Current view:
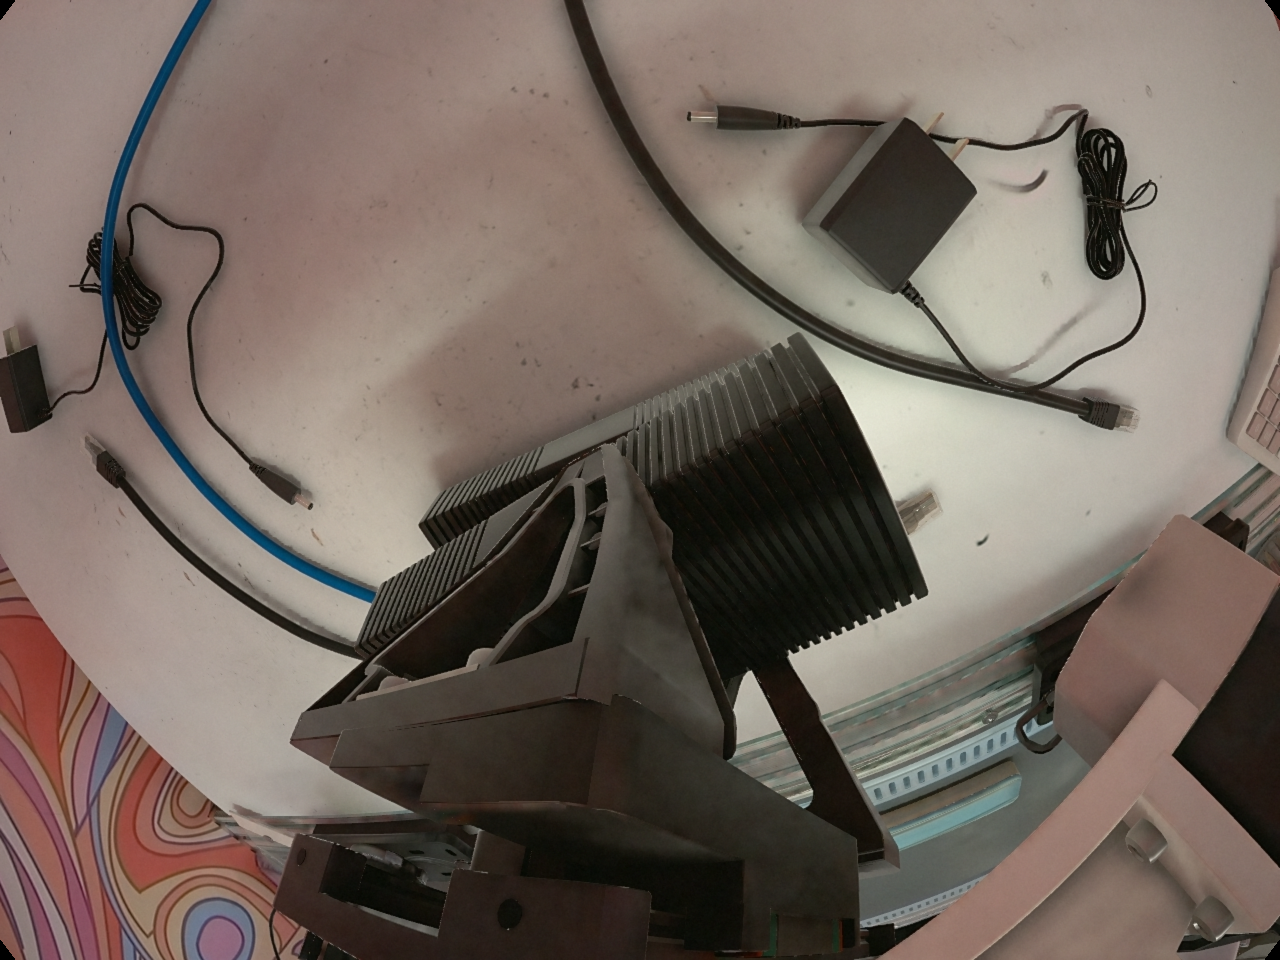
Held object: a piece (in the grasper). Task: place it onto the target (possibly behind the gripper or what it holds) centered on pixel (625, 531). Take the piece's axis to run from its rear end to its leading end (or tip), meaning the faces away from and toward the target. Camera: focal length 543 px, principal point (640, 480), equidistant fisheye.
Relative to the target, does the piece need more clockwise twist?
Yes.

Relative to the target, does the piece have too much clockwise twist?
No.

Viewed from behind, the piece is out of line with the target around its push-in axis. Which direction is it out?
Counterclockwise

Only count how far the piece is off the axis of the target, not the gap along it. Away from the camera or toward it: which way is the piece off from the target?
toward

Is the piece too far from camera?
No

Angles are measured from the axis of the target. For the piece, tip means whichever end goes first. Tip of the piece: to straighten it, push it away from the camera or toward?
Away

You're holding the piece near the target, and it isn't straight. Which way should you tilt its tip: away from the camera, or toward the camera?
away

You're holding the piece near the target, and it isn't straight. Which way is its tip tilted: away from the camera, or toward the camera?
toward
